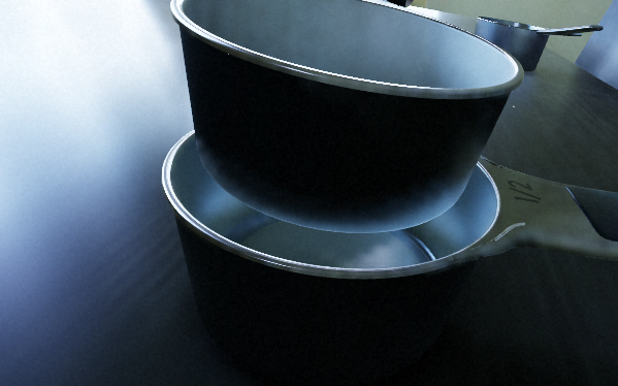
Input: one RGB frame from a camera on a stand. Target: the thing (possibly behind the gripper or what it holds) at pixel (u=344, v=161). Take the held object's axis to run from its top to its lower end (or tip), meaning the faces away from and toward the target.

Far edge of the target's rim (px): (349, 110)
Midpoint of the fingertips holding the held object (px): (339, 26)
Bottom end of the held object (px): (339, 150)
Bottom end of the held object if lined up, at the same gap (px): (347, 141)
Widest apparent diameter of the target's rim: 327 px
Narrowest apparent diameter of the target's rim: 154 px
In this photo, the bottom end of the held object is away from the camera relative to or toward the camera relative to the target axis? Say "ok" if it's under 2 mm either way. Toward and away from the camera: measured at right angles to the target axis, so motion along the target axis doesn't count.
Toward
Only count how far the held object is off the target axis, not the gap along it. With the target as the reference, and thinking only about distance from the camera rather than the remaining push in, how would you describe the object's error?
Closer to the camera than the target
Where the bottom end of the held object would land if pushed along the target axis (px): (336, 170)
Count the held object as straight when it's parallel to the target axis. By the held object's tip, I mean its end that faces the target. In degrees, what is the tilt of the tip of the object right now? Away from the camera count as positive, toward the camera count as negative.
+5°
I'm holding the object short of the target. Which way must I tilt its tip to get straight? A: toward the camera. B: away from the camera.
A
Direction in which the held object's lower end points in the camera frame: [-0.20, 0.84, 0.50]
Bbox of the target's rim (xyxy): [171, 107, 494, 267]
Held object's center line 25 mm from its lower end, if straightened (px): (354, 27)
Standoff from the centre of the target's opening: 5 mm
